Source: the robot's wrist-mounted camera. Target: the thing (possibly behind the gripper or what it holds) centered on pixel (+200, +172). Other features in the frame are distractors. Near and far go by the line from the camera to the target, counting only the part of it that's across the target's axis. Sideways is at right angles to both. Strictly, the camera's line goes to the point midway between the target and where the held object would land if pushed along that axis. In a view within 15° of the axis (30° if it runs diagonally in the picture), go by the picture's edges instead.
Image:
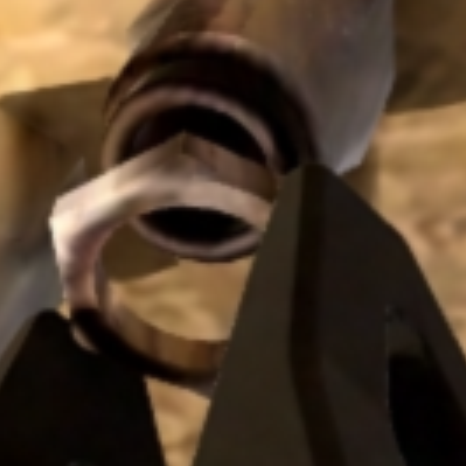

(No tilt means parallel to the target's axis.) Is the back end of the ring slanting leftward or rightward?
It slants rightward.
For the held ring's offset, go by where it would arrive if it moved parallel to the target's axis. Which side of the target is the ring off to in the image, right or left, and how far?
Right, 4.5 mm
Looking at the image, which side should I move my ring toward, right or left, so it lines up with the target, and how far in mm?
Left, 4.5 mm
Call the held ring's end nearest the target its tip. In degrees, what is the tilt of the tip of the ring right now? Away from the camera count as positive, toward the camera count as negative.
-5°
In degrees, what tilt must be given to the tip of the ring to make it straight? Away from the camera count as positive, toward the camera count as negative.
+5°
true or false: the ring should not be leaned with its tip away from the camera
false
